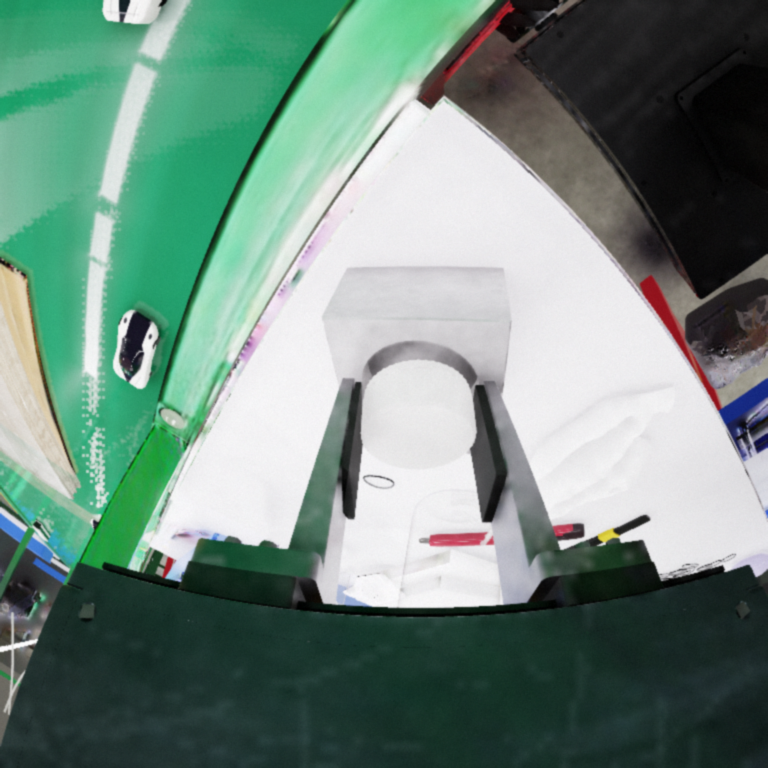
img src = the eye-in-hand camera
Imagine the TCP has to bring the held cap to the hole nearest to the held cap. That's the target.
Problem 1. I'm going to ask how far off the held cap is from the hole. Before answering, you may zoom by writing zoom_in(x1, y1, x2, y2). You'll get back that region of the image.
zoom_in(300, 260, 500, 460)
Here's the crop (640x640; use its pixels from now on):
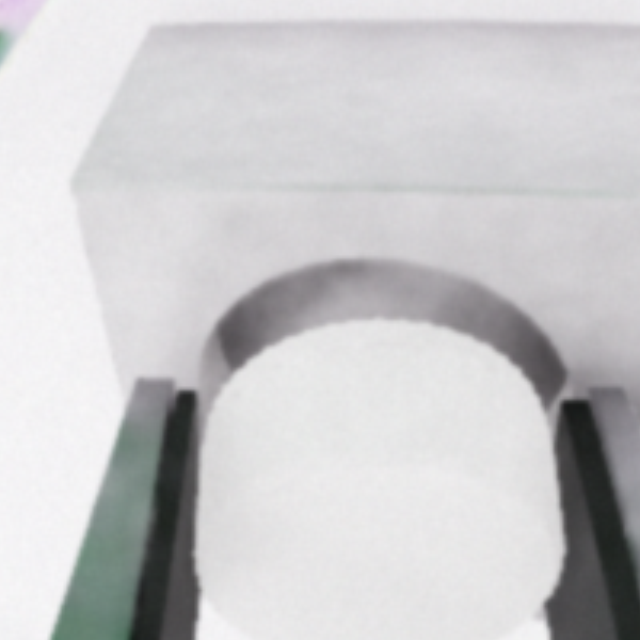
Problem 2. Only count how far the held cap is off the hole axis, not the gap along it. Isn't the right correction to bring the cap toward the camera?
Yes
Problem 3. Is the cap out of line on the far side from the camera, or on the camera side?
On the far side from the camera, 2.4 mm.
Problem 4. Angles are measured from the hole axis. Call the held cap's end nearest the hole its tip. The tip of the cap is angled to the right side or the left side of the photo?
It is angled to the left side.
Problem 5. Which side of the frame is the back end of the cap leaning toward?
Right
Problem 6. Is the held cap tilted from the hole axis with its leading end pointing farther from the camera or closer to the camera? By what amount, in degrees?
1° closer
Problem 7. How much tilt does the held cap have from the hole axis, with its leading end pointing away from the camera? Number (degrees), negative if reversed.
-1
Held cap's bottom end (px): [376, 443]
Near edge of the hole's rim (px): [405, 260]
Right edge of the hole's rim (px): [569, 436]
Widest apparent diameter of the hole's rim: 377 px
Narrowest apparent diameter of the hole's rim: 269 px
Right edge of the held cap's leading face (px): [543, 451]
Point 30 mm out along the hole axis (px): [350, 624]
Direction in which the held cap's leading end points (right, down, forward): [0.03, -0.72, 0.69]
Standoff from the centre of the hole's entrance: 3.4 mm
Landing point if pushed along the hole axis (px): [379, 422]
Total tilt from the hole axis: 8°
